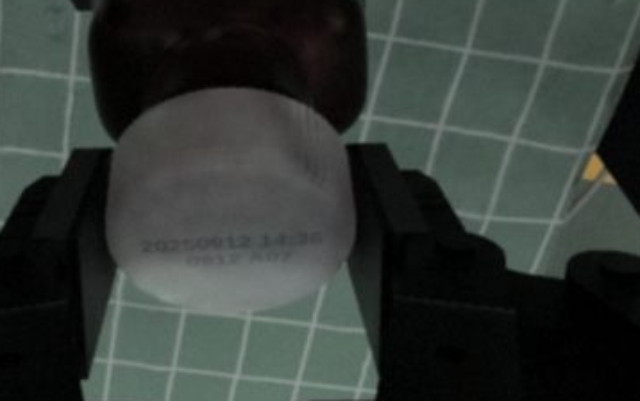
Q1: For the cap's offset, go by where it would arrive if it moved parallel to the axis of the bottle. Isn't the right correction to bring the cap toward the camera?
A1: No

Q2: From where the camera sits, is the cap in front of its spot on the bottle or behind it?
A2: in front

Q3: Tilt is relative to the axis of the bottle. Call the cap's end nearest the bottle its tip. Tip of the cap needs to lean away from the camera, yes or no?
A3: Yes

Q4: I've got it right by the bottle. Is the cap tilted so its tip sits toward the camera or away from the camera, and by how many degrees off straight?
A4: Tip toward the camera, 14°
